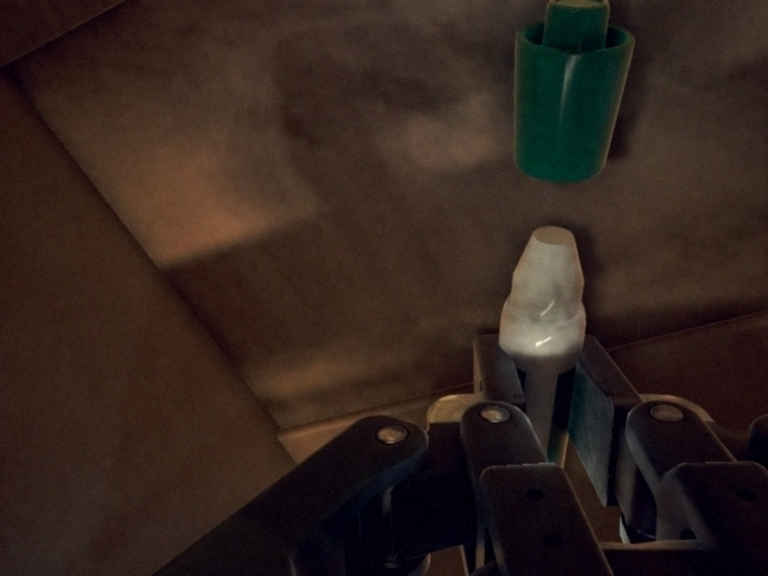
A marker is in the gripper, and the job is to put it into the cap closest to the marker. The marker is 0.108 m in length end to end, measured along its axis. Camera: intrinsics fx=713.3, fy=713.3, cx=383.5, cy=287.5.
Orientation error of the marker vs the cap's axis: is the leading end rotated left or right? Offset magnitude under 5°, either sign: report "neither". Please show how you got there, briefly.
Leading end at [553, 235]
30 mm back along its center line: [538, 355]
If it were straight, that would be at [538, 351]
The difference has a component of 1.0 px right
At about 4.61 px/mm, that's 1.0 / 4.61 = 0.2 mm
Its back end leans asin(0.2 / 30) = 0° that way
Final answer: neither
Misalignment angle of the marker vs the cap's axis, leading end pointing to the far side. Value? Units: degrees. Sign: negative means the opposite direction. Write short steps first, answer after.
Leading end at [553, 235]
30 mm back along its center line: [538, 355]
If it were straight, that would be at [538, 351]
The difference has a component of 4.1 px to the near side
At about 2.86 px/mm, that's 4.1 / 2.86 = 1.4 mm
Its back end leans asin(1.4 / 30) = 3° that way, so its leading end points to the far side
Final answer: +3
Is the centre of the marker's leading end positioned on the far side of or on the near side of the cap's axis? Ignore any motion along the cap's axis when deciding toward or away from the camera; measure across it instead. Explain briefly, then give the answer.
Leading end at [553, 235], cap at [558, 162]
Gap along the axis ≈ 16.9 mm
Pushed straight in, it lands at [563, 156]
Its miss has a component of 6.5 px to the far side
Scale that way ≈ 2.28 px/mm
Offset = 6.5 / 2.28 = 2.9 mm
Final answer: far side
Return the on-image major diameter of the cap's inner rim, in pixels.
82
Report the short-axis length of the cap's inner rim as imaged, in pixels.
34
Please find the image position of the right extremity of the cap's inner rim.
[600, 166]
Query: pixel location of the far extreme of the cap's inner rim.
[560, 146]
